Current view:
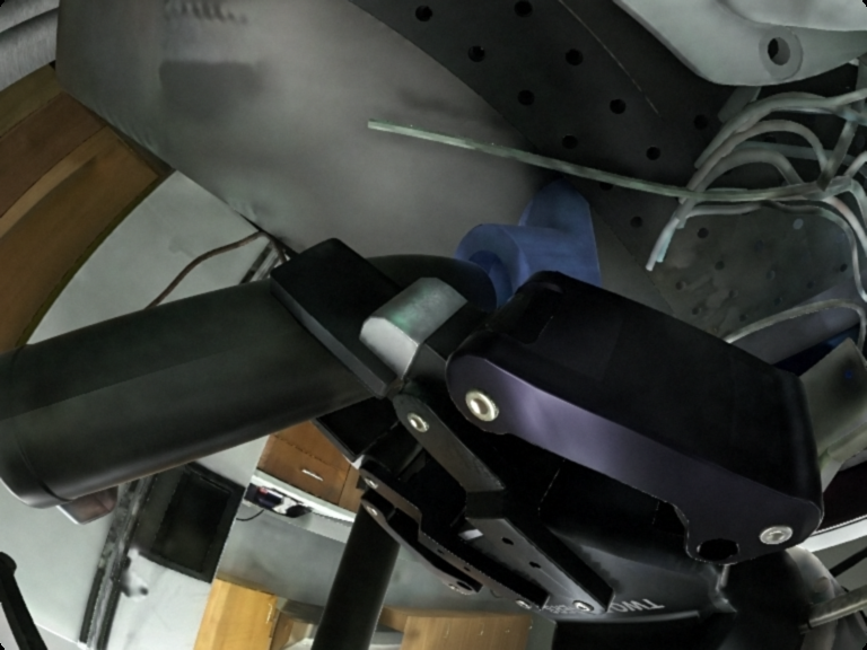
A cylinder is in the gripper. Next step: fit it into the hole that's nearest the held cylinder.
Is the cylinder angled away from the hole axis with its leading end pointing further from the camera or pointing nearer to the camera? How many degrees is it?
Further, 8°
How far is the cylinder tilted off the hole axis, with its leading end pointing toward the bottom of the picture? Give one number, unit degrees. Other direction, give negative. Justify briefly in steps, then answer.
Leading end at (474, 296)
50 mm back along its center line: (340, 333)
If it were straight, that would be at (330, 306)
The difference has a component of 27.3 px toward the bottom of the picture
At about 3.49 px/mm, that's 27.3 / 3.49 = 7.8 mm
Its rear end leans asin(7.8 / 50) = 9° that way, so its leading end points toward the top of the picture
Answer: -9
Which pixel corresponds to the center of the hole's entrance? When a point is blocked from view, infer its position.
(483, 295)
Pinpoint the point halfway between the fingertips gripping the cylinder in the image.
(296, 316)
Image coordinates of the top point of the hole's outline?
(480, 250)
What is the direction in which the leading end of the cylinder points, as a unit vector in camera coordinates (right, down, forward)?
[0.80, -0.25, 0.54]
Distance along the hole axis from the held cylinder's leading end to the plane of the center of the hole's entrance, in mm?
3.8 mm
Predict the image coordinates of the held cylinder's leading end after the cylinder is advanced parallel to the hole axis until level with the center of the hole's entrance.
(483, 295)
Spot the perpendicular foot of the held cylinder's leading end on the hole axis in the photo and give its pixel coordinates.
(474, 296)
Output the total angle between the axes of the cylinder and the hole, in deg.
12°
